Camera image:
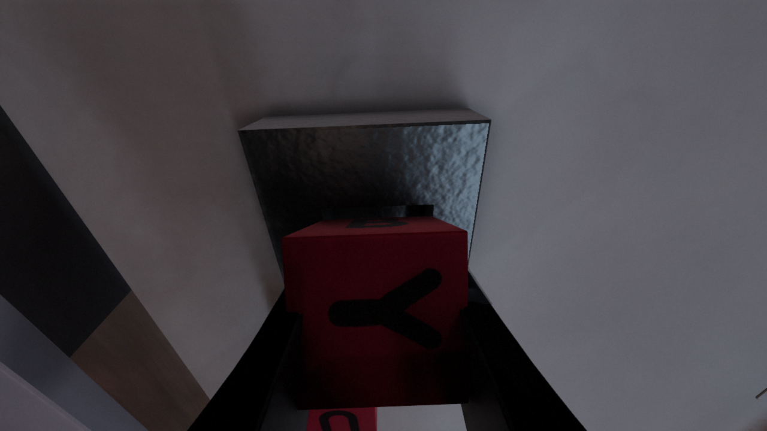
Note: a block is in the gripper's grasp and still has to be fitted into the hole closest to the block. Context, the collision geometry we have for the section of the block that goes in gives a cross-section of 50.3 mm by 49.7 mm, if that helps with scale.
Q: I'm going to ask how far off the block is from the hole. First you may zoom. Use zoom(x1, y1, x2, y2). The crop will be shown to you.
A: zoom(200, 121, 510, 431)
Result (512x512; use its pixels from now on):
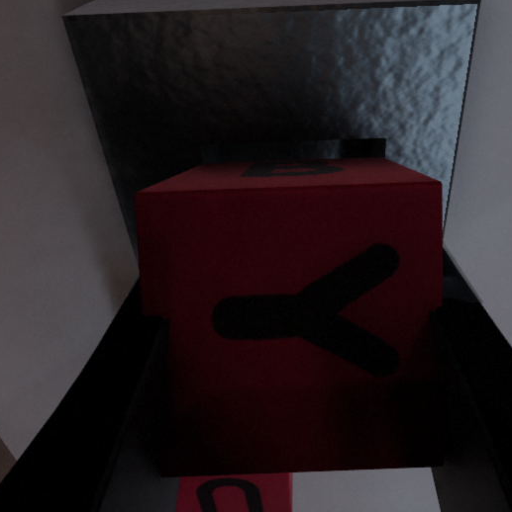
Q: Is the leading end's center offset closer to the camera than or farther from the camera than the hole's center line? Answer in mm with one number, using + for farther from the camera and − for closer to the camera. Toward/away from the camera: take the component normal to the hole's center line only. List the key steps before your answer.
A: Leading end at (296, 247), hole at (297, 215)
Gap along the axis ≈ 11.5 mm
Pushed straight in, it lands at (296, 221)
Its miss has a component of 6.6 px farther from the camera
Scale that way ≈ 2.62 px/mm
Offset = 6.6 / 2.62 = 2.5 mm
Answer: 2.5
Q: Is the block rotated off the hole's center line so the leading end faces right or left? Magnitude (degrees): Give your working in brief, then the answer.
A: Leading end at (296, 247)
50 mm back along its center line: (295, 331)
If it were straight, that would be at (297, 431)
The difference has a component of 1.8 px left
At about 5.68 px/mm, that's 1.8 / 5.68 = 0.3 mm
Its back end leans asin(0.3 / 50) = 0° that way
Answer: 0 degrees
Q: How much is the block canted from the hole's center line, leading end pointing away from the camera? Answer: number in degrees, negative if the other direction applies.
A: 26
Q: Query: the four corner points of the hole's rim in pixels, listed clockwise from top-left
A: (199, 145), (386, 137), (377, 272), (223, 279)
